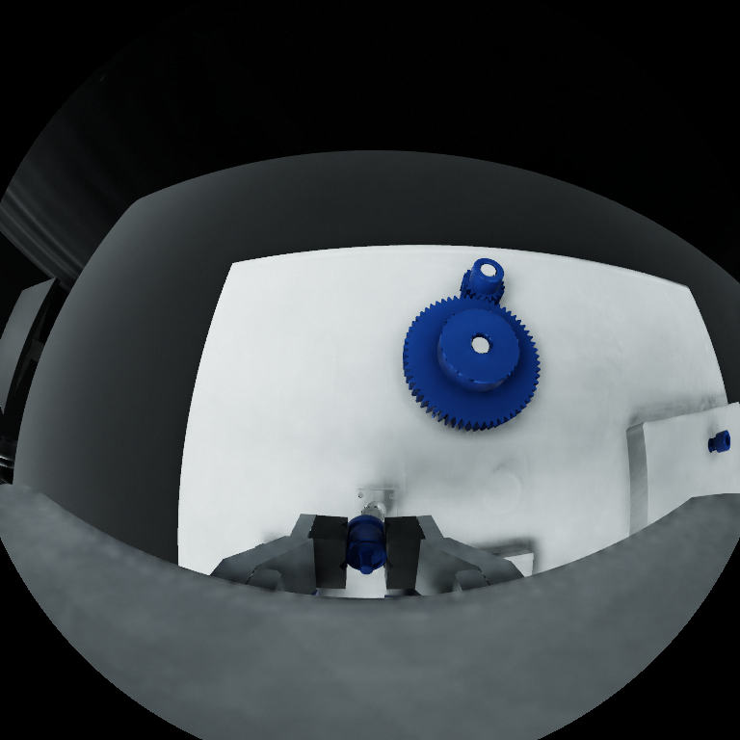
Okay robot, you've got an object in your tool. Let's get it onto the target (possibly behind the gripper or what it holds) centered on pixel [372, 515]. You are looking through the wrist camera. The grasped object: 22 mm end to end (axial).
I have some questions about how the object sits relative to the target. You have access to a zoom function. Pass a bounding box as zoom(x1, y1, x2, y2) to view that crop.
zoom(310, 500, 410, 600)
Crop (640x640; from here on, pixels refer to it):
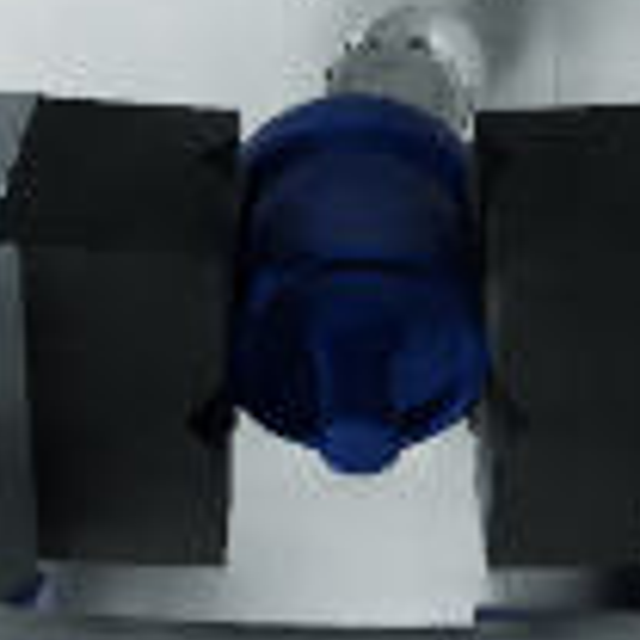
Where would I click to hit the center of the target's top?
x=395, y=99
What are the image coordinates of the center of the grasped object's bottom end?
x=354, y=200
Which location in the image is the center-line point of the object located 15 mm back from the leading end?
x=357, y=363
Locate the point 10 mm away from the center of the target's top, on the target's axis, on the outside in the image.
x=376, y=126
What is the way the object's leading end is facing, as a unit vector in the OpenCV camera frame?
[-0.02, 0.03, 1.00]
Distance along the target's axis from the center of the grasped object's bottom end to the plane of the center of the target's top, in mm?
Unclear from nearly end-on: probably 2 to 13 mm. A side view would help.
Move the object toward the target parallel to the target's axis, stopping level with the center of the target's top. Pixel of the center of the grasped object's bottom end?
x=364, y=183
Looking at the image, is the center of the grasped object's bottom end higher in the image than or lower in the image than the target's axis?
Lower
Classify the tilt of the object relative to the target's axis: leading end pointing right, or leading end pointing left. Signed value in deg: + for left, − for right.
+6.9
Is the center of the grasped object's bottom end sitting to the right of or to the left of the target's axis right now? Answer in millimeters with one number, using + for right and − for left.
-1.7
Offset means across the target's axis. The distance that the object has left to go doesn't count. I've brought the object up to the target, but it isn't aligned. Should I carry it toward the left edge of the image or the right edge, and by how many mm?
The right edge, 1.7 mm
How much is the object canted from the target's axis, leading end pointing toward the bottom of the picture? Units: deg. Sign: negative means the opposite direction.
-20.0
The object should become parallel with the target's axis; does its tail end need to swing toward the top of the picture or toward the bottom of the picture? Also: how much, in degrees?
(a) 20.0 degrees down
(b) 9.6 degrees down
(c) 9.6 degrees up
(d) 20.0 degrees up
d
